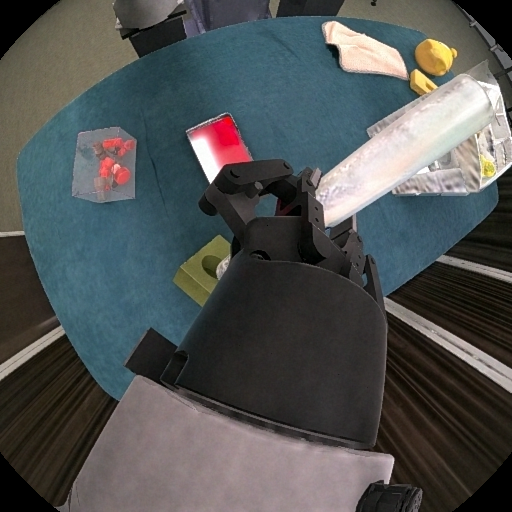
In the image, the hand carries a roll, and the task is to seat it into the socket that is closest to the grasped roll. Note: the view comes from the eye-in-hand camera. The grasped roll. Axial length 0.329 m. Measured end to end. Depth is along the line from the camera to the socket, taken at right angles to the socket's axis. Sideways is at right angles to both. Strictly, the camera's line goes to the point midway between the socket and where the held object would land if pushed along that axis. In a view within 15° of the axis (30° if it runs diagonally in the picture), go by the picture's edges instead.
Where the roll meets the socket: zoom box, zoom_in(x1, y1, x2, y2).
zoom_in(180, 220, 280, 320)
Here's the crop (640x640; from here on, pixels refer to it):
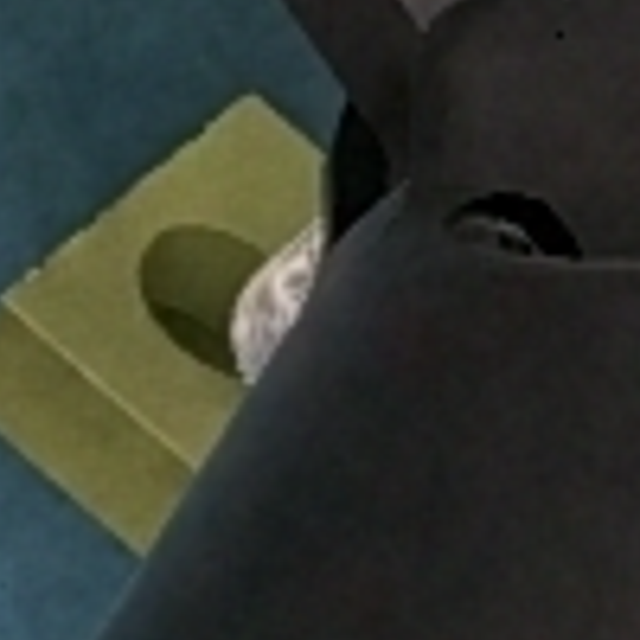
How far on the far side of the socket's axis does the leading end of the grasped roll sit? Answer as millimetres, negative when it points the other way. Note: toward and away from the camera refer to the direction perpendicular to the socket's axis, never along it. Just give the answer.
-3
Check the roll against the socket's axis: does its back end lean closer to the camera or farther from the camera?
Closer
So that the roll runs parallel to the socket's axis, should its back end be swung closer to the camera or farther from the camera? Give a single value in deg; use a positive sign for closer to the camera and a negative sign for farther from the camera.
-12
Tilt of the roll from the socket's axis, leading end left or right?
Left
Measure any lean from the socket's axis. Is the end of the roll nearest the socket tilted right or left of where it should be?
left
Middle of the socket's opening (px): [224, 299]
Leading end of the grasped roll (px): [309, 349]
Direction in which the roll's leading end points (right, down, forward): [-0.58, 0.41, 0.71]
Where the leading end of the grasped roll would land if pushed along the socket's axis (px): [294, 367]
